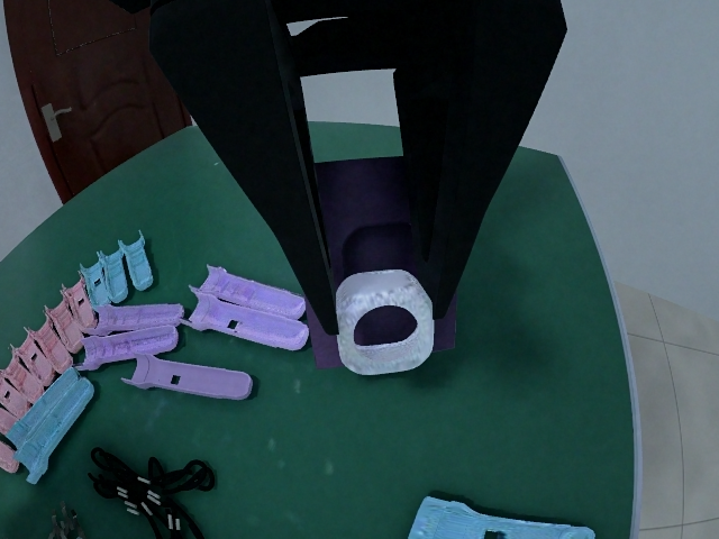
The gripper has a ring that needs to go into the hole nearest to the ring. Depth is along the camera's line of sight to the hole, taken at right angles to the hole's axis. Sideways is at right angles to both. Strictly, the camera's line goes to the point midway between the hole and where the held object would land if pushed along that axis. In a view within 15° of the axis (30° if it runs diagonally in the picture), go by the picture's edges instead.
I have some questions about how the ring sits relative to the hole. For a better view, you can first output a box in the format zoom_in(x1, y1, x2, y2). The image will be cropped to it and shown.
zoom_in(250, 180, 490, 420)
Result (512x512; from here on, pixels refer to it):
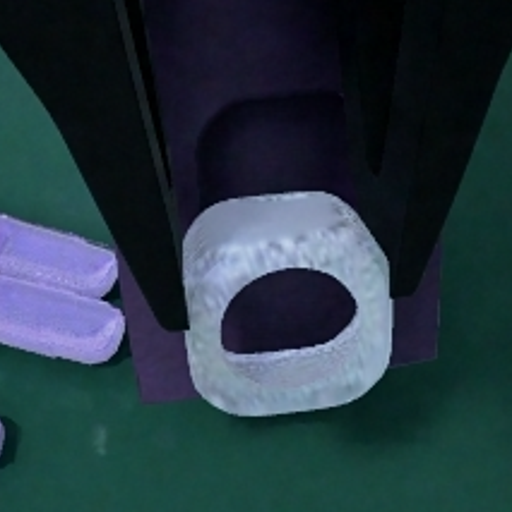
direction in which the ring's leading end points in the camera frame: [-0.06, -0.31, 0.95]
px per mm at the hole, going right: 6.2
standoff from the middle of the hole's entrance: 15.3 mm
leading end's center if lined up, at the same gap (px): [311, 212]
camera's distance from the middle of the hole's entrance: 10.8 cm
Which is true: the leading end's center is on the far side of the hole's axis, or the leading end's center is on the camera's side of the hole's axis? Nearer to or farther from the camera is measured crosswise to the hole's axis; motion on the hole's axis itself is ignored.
far side
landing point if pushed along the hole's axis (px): [259, 242]
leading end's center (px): [276, 280]
